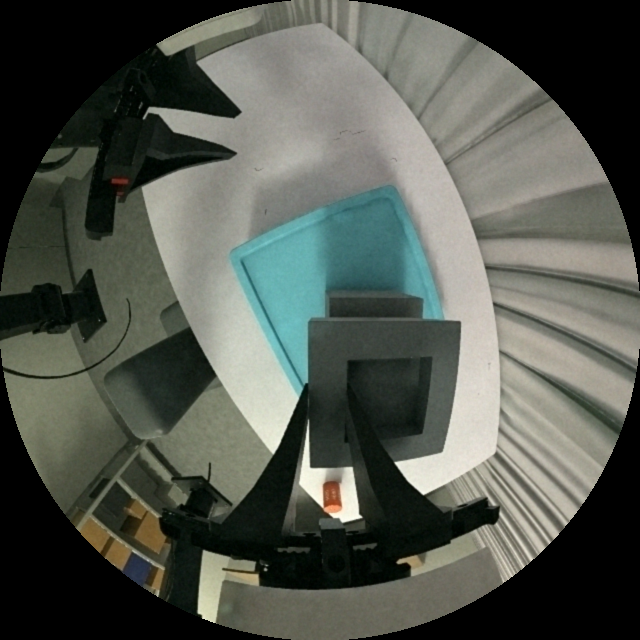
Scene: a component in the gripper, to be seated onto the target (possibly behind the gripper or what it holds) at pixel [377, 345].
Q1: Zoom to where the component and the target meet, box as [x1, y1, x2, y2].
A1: [250, 240, 480, 470]
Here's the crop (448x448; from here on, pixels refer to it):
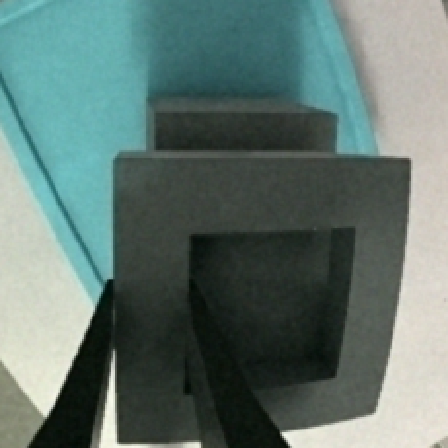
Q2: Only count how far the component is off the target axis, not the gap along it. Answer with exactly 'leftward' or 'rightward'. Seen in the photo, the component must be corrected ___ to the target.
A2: rightward
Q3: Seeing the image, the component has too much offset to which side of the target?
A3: The left
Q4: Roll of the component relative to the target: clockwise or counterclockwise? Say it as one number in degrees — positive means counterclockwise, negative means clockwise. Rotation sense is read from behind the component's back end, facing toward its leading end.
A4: -0.8
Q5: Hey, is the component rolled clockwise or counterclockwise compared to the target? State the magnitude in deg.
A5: clockwise, 0.8°
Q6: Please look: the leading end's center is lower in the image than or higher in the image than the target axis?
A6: lower
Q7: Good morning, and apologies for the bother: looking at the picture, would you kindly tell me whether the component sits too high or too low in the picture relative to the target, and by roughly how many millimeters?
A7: Too low, by 16.6 mm
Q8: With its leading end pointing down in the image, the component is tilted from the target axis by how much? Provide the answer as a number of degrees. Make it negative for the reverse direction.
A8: 10.2
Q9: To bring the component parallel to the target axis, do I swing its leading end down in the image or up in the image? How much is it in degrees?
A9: up, 10.2°
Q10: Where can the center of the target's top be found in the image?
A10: (247, 206)
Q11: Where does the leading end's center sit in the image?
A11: (216, 248)
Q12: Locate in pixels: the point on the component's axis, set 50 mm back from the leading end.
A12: (245, 283)
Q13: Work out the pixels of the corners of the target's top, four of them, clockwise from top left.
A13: (153, 111), (339, 112), (320, 281), (152, 293)
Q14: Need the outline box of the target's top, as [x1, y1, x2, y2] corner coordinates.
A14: [152, 111, 339, 293]
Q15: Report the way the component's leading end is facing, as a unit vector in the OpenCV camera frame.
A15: [-0.02, -0.03, 1.00]
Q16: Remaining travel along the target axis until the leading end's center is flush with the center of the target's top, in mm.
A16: 10.9 mm
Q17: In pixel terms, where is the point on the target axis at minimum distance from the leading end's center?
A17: (254, 214)
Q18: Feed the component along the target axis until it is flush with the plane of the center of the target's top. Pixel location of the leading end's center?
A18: (212, 239)
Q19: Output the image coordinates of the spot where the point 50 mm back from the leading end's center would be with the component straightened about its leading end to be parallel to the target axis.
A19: (243, 305)
